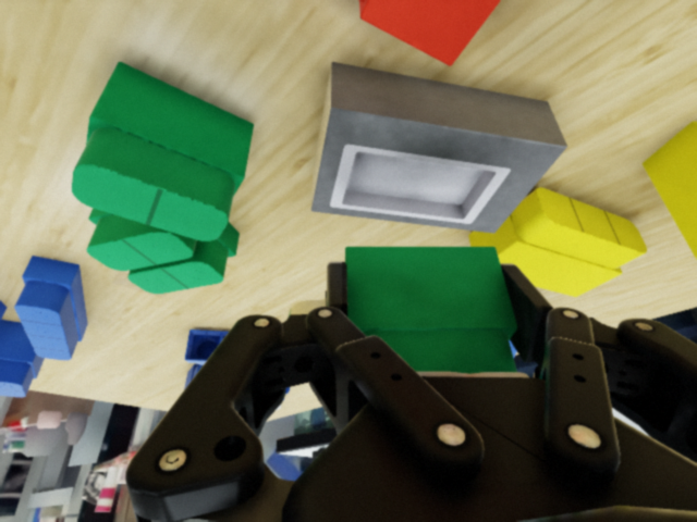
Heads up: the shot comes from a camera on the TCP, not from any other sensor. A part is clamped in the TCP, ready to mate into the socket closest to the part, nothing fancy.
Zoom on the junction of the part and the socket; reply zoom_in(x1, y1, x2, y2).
zoom_in(270, 10, 650, 390)
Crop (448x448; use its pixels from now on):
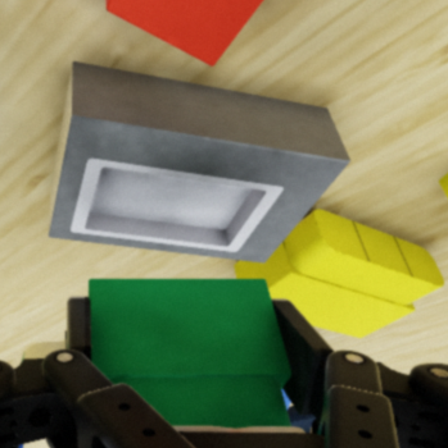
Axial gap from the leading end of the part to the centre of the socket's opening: 43.7 mm
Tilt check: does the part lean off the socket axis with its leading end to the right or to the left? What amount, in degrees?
Left, 1°
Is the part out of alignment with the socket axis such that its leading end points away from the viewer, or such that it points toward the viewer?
Away
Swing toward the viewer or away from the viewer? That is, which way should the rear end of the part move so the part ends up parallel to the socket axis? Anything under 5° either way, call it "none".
none
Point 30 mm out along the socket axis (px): [179, 268]
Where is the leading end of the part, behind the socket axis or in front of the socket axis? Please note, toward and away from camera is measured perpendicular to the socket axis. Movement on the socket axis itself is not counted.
Behind
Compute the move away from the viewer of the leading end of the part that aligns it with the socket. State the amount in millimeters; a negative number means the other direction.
-3.1
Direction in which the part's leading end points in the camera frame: [-0.01, -0.80, 0.60]
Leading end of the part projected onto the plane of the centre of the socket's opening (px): [161, 217]
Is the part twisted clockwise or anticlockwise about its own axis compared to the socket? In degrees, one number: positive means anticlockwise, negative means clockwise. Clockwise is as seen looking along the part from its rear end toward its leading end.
+10
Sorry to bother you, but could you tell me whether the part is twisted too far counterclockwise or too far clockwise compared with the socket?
Counterclockwise
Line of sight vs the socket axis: 48°
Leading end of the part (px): [171, 304]
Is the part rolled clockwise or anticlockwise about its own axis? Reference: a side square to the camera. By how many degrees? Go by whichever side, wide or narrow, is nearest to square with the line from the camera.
Clockwise, 13°
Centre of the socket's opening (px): [171, 210]
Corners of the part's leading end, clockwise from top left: [88, 278], [266, 278], [242, 326], [87, 326]
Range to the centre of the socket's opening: 20.5 cm
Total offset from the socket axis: 5.6 mm
